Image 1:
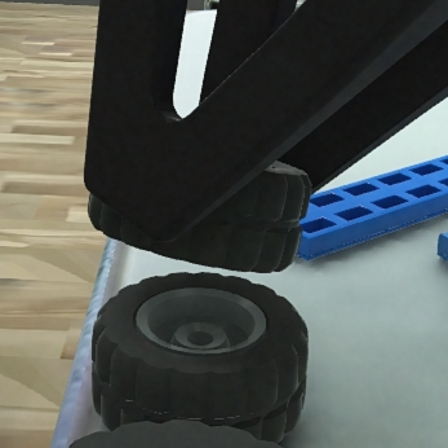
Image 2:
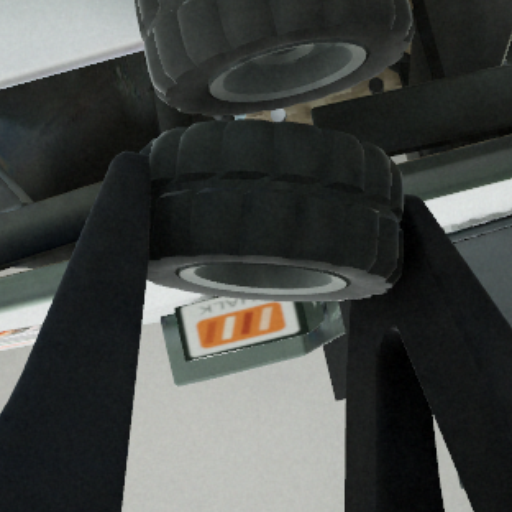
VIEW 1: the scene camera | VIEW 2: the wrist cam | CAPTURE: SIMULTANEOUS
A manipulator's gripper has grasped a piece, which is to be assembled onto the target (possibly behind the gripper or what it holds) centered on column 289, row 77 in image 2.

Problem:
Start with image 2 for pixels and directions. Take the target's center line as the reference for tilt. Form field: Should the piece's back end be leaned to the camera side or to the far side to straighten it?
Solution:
The back end should be leaned 9° to the far side.
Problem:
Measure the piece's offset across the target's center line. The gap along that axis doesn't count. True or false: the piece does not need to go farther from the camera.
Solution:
True
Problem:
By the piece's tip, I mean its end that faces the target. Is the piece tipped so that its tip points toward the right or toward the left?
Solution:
Its tip points toward the right.
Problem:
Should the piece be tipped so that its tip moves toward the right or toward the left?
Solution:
Its tip should move toward the left.
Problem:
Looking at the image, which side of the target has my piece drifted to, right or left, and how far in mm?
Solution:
Left, 4 mm
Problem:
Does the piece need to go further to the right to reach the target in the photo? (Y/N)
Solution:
Y
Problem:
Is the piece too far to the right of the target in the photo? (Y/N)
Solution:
N
